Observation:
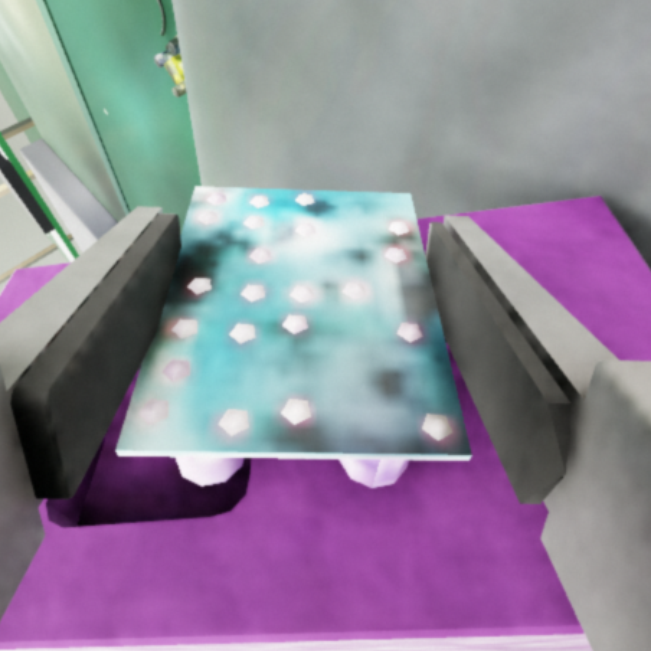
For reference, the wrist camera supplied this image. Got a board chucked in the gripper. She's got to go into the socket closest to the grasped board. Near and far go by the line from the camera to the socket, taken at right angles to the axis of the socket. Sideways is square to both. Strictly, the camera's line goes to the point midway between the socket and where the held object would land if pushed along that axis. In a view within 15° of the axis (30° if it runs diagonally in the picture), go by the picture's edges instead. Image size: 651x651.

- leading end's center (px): [297, 352]
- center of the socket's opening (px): [171, 387]
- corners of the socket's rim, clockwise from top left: [122, 301], [269, 285], [245, 517], [35, 529]
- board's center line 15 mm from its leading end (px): [298, 297]
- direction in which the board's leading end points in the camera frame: [-0.04, 0.73, 0.68]
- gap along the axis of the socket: 8 mm
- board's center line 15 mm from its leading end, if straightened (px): [278, 298]
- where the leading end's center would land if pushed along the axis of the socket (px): [305, 376]

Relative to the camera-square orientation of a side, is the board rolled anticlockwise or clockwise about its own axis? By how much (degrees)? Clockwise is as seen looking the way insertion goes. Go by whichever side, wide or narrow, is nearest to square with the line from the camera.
clockwise, 1°

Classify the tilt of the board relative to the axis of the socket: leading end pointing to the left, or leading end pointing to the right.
left

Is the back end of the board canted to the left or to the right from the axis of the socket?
right

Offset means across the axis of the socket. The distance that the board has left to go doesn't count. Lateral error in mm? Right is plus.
23 mm

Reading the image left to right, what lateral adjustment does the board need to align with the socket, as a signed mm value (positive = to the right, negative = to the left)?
-23 mm

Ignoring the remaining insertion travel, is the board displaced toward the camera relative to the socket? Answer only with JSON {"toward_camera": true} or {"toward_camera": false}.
{"toward_camera": true}

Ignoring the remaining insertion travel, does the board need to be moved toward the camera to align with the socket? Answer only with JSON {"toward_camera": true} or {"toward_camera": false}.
{"toward_camera": false}
